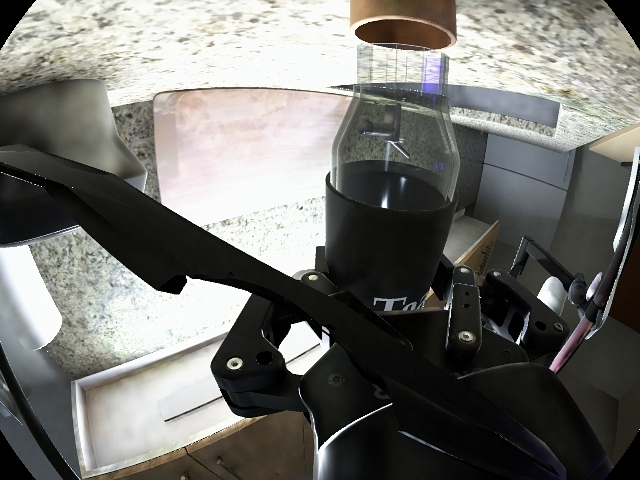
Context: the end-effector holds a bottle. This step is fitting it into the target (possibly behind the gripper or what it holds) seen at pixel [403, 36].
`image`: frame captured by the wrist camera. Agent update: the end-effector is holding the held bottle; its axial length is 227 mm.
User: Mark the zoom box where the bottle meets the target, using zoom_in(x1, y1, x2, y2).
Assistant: zoom_in(250, 0, 630, 380)
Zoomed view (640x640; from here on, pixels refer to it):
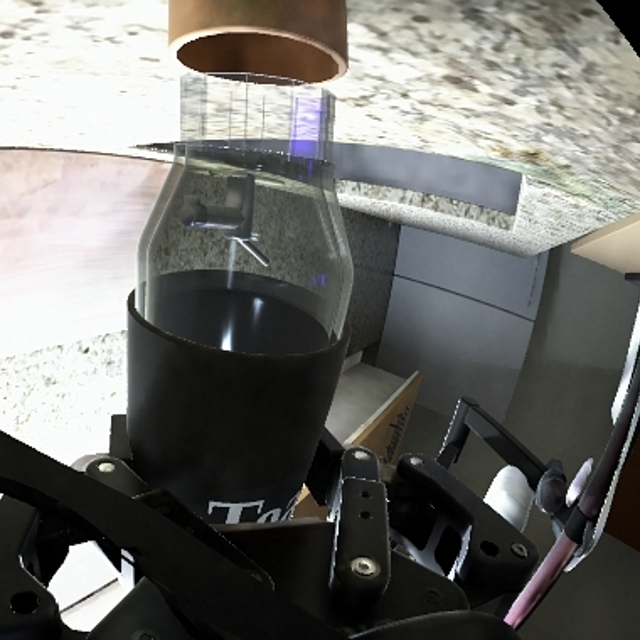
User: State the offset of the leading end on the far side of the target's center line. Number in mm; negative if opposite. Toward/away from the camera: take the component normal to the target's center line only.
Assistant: 0.4
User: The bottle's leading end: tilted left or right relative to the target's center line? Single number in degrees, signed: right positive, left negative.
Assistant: 0
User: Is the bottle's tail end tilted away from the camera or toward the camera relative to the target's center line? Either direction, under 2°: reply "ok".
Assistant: Away
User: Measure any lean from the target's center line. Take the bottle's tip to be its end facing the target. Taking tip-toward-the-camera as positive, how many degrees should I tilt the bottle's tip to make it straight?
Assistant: -9 degrees
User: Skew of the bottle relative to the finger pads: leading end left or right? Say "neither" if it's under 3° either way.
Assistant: neither
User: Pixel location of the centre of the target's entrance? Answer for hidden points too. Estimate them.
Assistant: (257, 62)
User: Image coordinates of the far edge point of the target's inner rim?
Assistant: (257, 83)
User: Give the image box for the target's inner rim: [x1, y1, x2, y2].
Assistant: [176, 32, 339, 84]
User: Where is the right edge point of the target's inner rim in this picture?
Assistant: (338, 73)
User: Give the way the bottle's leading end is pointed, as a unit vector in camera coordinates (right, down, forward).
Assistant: [-0.01, -0.82, -0.58]
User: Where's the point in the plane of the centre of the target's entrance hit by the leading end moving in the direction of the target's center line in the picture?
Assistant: (257, 62)
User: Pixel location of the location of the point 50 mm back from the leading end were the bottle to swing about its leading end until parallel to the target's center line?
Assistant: (246, 267)
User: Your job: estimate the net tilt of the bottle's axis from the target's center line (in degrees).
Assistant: 9°
